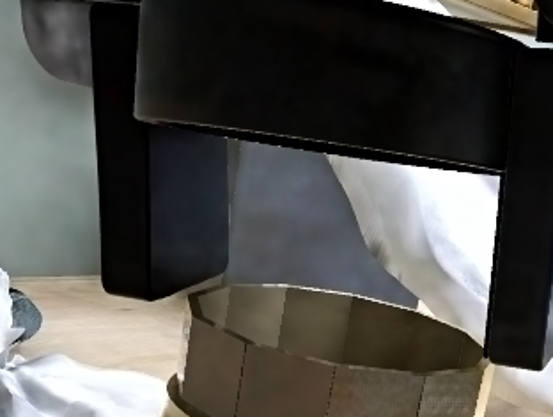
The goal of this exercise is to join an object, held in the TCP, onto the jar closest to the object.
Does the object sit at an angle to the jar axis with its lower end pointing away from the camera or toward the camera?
Toward
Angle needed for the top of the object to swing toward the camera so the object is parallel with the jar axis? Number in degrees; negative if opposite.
5
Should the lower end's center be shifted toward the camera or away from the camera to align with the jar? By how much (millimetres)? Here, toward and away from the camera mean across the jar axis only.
Away, 3.8 mm
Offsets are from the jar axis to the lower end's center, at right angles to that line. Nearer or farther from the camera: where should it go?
farther
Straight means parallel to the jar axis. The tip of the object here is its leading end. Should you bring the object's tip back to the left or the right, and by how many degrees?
The left, 4°
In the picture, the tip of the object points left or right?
right
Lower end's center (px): (336, 154)
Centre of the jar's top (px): (345, 324)
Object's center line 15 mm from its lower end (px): (348, 30)
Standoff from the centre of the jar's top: 22.5 mm
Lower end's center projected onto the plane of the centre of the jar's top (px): (308, 324)
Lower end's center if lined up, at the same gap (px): (375, 160)
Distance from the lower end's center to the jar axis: 6.2 mm
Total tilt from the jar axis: 6°
